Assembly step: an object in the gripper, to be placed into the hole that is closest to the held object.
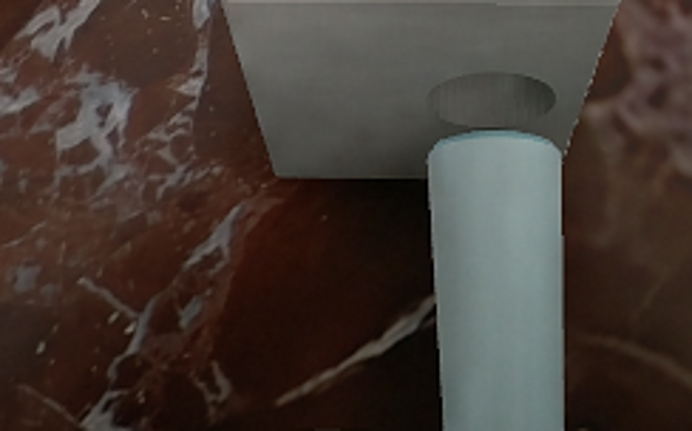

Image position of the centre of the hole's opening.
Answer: (490, 101)
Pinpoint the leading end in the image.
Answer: (493, 143)
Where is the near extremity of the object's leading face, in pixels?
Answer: (492, 124)
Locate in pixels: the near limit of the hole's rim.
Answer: (489, 72)
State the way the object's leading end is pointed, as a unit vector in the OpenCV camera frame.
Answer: [0.01, -0.90, 0.44]
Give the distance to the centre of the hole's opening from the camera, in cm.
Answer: 22.1 cm
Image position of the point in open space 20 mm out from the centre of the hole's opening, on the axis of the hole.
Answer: (494, 187)
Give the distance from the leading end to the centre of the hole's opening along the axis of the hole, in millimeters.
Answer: 13
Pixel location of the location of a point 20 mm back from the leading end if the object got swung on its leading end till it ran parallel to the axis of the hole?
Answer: (496, 237)
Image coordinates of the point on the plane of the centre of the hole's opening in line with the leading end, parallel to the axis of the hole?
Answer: (491, 89)
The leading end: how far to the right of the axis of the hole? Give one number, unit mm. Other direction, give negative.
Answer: 0
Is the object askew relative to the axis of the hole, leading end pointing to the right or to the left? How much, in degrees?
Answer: 0 deg
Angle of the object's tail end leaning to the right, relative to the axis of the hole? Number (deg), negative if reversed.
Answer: 0
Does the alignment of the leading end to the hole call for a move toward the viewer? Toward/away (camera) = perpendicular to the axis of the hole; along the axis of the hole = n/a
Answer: no
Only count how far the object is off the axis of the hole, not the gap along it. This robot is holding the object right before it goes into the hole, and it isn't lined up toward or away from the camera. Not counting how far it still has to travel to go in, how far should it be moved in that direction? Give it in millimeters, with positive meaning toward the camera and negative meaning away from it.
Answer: -6 mm
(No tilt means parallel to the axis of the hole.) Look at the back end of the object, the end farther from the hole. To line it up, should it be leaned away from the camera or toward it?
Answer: Toward it
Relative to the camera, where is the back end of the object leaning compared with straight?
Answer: Away from the camera
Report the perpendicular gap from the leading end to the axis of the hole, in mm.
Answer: 6
